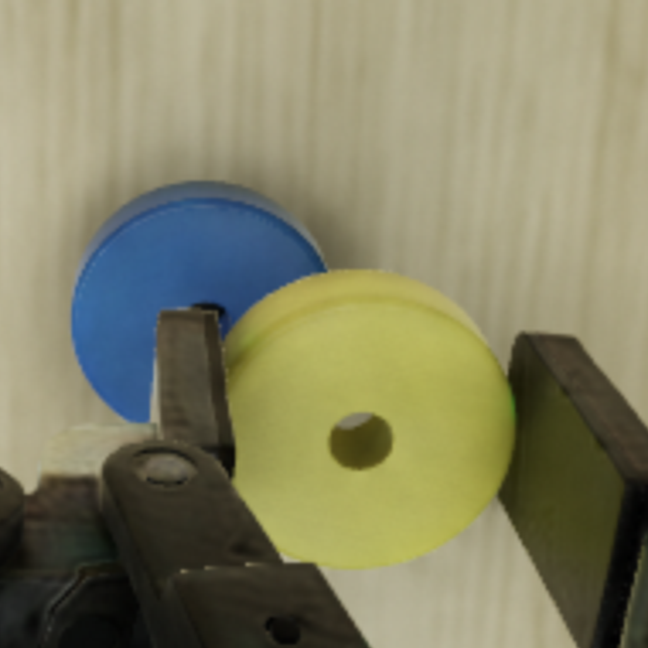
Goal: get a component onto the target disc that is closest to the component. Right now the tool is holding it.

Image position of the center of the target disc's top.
(204, 326)
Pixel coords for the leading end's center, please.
(348, 401)
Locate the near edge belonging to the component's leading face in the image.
(319, 270)
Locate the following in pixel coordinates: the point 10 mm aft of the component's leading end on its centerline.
(361, 441)
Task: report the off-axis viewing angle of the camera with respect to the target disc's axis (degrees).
23
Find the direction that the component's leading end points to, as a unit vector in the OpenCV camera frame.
[0.01, -0.34, 0.94]
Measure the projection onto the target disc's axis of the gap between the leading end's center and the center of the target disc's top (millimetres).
20.0
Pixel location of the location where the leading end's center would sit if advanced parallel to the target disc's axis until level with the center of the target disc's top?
(326, 337)
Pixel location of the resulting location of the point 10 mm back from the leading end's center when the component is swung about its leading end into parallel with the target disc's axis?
(360, 439)
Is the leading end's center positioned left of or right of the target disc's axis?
right
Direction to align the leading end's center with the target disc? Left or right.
left
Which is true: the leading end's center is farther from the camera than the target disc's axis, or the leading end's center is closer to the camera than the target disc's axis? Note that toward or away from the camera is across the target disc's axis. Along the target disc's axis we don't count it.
farther
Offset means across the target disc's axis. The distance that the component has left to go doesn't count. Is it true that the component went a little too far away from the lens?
Yes
